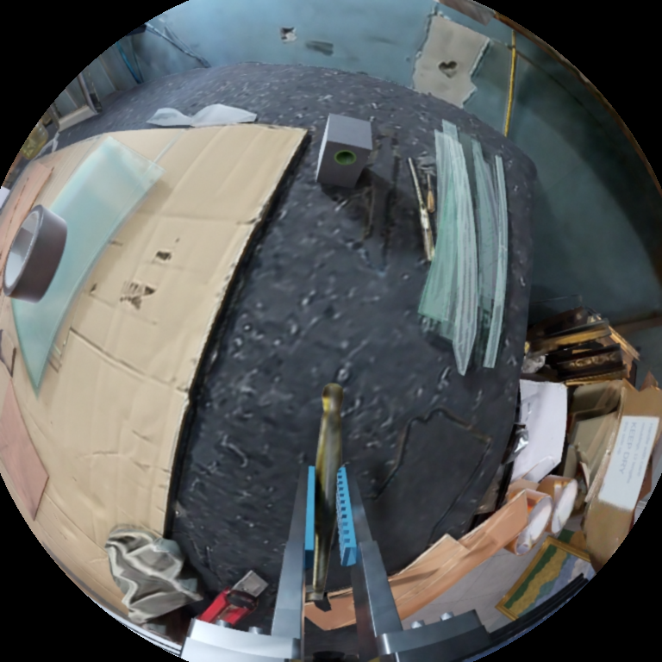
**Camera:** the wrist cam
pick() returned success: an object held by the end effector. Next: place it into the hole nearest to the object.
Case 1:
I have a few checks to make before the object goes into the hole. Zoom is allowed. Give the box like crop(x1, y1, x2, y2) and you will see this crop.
crop(150, 130, 550, 530)
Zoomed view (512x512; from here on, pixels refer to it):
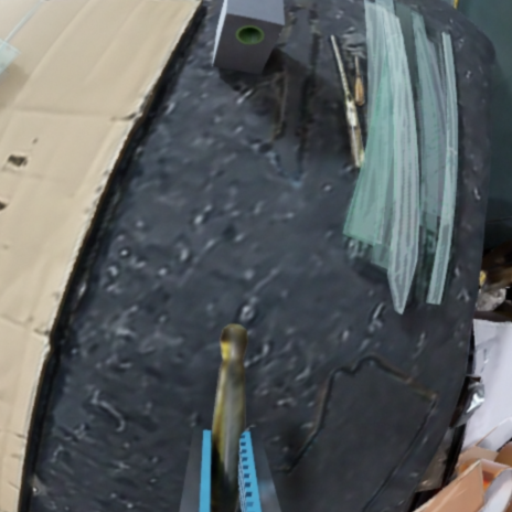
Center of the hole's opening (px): (249, 35)
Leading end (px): (235, 324)
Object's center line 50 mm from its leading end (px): (226, 450)
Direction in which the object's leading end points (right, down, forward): [0.07, -0.95, 0.30]
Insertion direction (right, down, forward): [0.05, -0.99, 0.13]
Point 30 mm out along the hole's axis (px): (248, 74)
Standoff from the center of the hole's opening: 145.5 mm
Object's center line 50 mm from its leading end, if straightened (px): (228, 442)
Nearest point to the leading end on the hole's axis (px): (236, 324)
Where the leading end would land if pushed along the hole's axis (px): (249, 34)
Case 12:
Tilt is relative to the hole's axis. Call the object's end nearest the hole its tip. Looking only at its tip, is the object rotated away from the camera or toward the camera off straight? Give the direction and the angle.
Away from the camera, 10°
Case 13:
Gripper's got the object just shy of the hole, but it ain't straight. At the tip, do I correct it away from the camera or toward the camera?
Toward
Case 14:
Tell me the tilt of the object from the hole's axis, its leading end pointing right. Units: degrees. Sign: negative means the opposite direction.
1
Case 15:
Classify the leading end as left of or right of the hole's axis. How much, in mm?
Left, 0.4 mm
